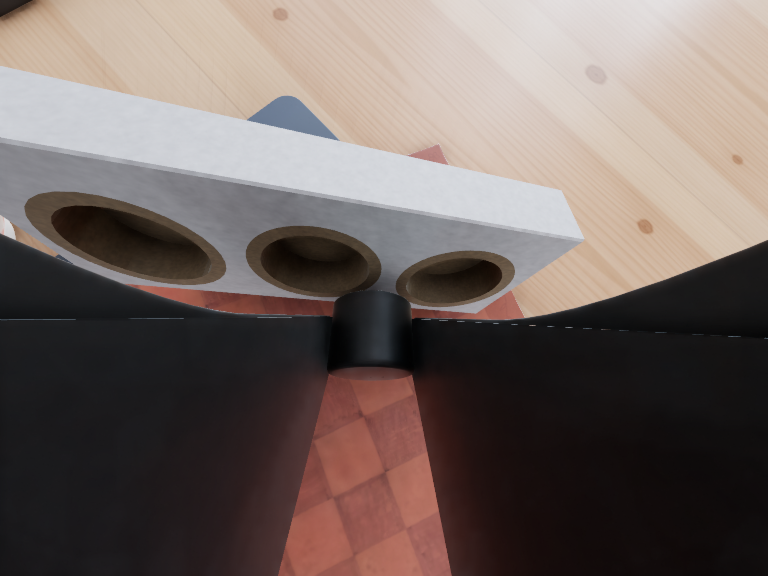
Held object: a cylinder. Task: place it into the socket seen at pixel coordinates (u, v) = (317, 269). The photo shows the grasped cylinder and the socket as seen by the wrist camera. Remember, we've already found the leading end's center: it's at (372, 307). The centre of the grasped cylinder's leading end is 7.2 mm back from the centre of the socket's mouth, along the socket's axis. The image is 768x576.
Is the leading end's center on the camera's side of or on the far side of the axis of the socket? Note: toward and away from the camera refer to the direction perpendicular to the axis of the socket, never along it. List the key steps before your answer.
Leading end at (372, 307), socket at (317, 269)
Gap along the axis ≈ 7.2 mm
Pushed straight in, it lands at (372, 290)
Its miss has a component of 17.4 px away from the camera
Scale that way ≈ 1.36 px/mm
Offset = 17.4 / 1.36 = 12.8 mm
Final answer: far side
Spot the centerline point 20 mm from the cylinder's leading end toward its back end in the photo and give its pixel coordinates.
(371, 362)
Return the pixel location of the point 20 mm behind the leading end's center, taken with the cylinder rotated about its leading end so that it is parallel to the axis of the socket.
(372, 362)
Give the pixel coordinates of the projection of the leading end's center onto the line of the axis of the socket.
(314, 288)
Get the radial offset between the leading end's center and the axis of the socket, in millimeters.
23.7 mm
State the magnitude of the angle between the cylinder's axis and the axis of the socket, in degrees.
1°
